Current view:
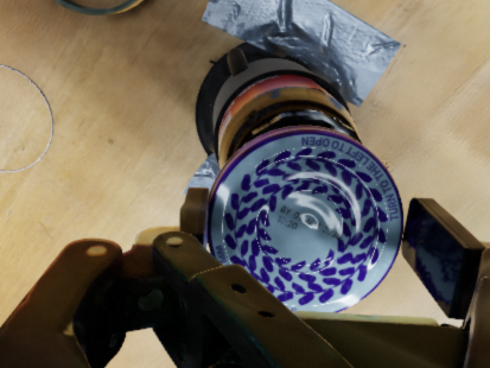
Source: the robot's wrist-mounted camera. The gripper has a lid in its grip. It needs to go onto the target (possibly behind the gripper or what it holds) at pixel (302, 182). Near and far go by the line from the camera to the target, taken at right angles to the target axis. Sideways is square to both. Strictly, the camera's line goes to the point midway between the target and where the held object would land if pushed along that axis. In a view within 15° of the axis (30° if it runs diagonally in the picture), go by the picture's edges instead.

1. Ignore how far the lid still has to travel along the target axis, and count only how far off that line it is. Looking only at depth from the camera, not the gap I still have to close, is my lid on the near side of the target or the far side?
It's on the near side.

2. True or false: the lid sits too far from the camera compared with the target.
False

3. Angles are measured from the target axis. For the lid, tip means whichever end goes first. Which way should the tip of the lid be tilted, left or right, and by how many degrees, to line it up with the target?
Right, 4.4 degrees

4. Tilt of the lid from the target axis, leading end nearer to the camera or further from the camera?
further

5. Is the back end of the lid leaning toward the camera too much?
Yes
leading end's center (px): [300, 221]
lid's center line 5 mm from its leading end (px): [303, 225]
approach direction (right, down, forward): [0.03, -0.34, 0.94]
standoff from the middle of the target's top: 42 mm
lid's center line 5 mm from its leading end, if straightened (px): [302, 227]
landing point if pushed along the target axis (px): [285, 179]
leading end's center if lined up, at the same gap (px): [322, 224]
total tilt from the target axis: 9.5°
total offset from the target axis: 8 mm
